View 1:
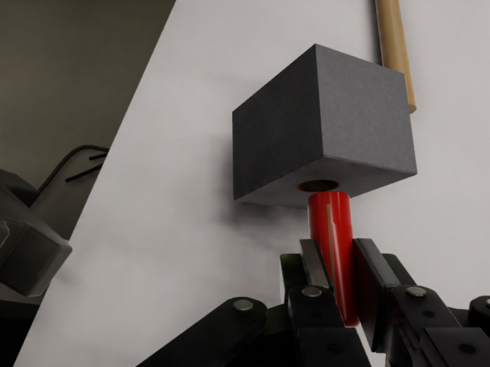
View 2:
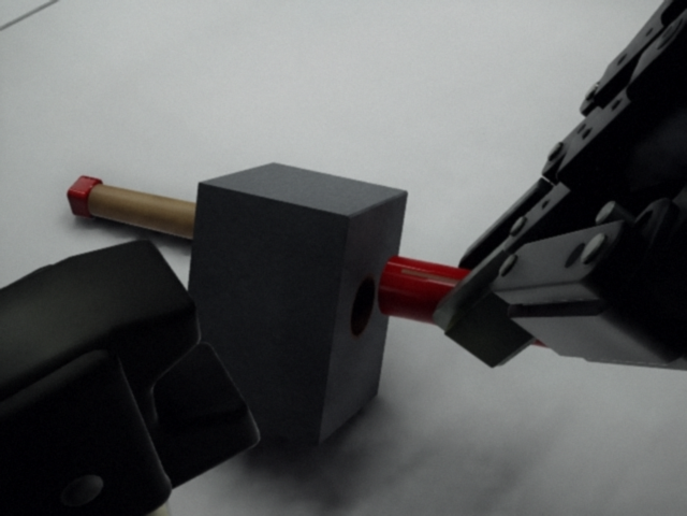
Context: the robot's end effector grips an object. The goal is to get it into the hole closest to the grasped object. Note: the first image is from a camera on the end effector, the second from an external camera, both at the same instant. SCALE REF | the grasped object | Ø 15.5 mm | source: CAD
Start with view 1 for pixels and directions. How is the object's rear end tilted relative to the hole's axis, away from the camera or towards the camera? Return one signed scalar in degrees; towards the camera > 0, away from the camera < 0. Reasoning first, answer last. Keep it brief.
If it were straight, the object would be seen about 75° from end-on
It's seen about 71° from end-on
Its rear end leans 75 - 71 = 4° towards the camera, so its leading end points away from the camera
Answer: 4

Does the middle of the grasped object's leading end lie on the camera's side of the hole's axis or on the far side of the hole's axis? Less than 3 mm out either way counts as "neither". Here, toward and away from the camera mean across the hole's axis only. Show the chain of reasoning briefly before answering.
View 1: leading end at [328, 197], hole at [318, 186]
View 2: leading end at [389, 285], hole at [363, 306]
Let g be the gap along the axis, d the offset away from view 1's camera, and s the offset to the right in view 1
s ≈ 3.5 mm
In view 1 it looks 4.5 mm out along the axis: 0.96 g + 0.29 d = 4.5
In view 2 it looks -6.9 mm across the axis (down is positive): 0.53 d - 0.85 s = -6.9
Solving: g = 6.9 mm, d = -7.4 mm
Answer: camera's side
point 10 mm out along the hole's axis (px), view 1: [319, 211]
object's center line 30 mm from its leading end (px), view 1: [334, 279]
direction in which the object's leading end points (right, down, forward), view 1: [-0.01, -0.93, 0.36]
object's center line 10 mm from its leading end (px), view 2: [425, 292]
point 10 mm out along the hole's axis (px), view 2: [398, 315]
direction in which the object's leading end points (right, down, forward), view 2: [-0.90, -0.18, 0.39]
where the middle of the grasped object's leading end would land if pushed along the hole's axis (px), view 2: [364, 278]
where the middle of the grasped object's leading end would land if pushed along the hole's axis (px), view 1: [326, 179]

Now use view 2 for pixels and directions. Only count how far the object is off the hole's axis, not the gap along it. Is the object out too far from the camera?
No

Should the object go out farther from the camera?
Yes
